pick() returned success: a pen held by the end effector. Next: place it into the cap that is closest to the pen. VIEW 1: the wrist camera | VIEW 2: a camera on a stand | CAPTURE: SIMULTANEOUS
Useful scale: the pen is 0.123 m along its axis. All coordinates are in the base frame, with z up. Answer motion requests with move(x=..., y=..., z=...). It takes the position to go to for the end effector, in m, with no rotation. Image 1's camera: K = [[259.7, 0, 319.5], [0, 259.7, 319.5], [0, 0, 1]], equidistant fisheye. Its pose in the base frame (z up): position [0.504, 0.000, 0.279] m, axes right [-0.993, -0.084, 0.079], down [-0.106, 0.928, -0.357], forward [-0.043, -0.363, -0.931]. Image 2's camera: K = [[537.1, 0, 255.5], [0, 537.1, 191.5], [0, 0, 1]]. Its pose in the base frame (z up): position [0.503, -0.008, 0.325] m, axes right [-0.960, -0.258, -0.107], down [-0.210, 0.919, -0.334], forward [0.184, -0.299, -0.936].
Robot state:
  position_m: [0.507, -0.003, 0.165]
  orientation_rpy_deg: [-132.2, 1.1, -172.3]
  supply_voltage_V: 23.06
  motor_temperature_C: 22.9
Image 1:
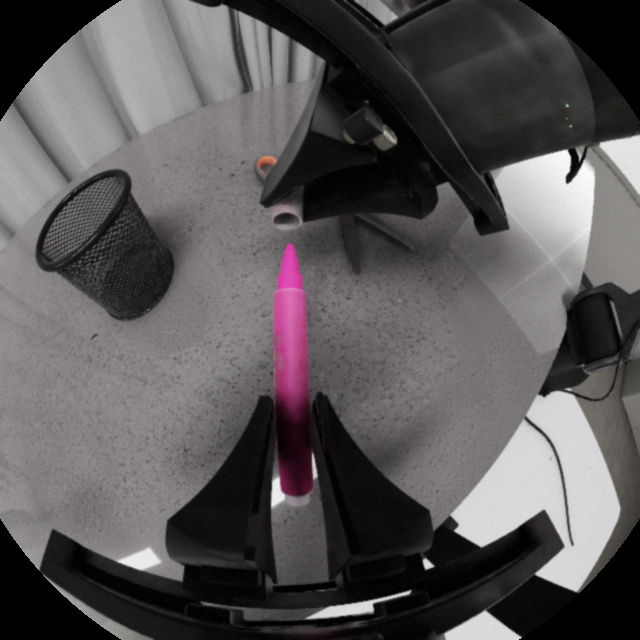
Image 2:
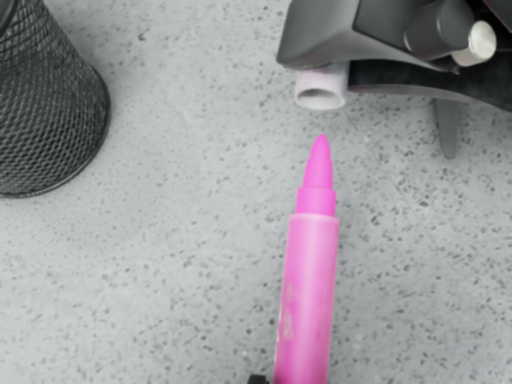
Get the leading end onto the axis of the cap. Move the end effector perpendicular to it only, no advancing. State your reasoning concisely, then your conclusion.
Now at [0.507, -0.003, 0.165]
Move by [0.002, 0.001, 0.008]
x: 0.507 + 0.002 = 0.509
y: -0.003 + 0.001 = -0.002
z: 0.165 + 0.008 = 0.173
Final answer: move(x=0.509, y=-0.002, z=0.173)
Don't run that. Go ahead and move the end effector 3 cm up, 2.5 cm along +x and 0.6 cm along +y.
move(x=0.532, y=0.003, z=0.195)
